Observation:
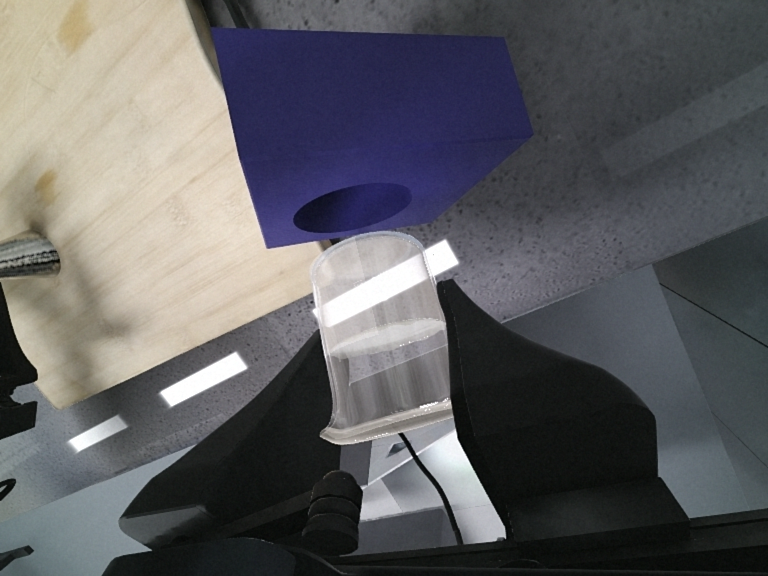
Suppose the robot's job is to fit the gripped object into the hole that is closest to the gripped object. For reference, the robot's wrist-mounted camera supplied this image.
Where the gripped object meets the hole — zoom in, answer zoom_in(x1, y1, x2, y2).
zoom_in(190, 70, 610, 490)
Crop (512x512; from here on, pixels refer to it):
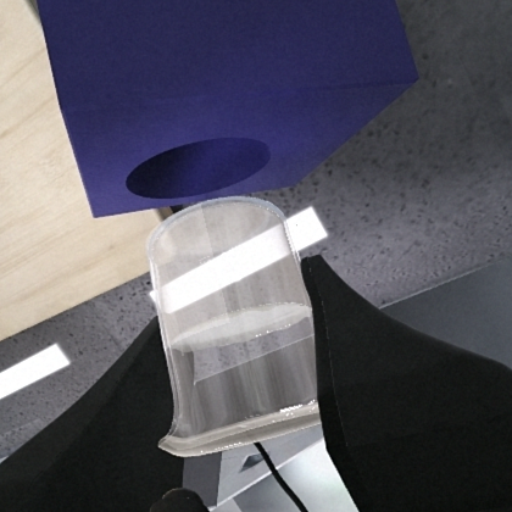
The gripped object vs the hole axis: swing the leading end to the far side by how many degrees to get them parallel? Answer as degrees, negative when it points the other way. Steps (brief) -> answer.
If it were straight, the gripped object would be seen about 79° from end-on
It's seen about 65° from end-on
Its back end leans 79 - 65 = 14° to the near side, so its leading end points to the far side
=> -14
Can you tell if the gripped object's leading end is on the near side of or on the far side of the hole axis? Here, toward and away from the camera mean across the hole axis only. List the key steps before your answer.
Leading end at x=214, y=227, hole at x=200, y=172
Gap along the axis ≈ 17.1 mm
Pushed straight in, it lands at x=202, y=176
Its miss has a component of 3.8 px to the far side
Scale that way ≈ 1.08 px/mm
Offset = 3.8 / 1.08 = 3.5 mm
=> Far side
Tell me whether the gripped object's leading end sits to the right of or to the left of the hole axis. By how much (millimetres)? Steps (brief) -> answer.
Leading end at x=214, y=227, hole at x=200, y=172
Gap along the axis ≈ 17.1 mm
Pushed straight in, it lands at x=202, y=176
Its miss has a component of 1.1 px right
Scale that way ≈ 3.19 px/mm
Offset = 1.1 / 3.19 = 0.3 mm
=> Right, 0.3 mm
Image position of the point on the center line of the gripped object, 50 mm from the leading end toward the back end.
x=256, y=389
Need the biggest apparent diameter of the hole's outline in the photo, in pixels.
149 px
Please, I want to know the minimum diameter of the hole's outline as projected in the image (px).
52 px
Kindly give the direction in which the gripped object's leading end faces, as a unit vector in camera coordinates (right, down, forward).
[-0.24, -0.91, 0.33]
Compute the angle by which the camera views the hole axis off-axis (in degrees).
71°
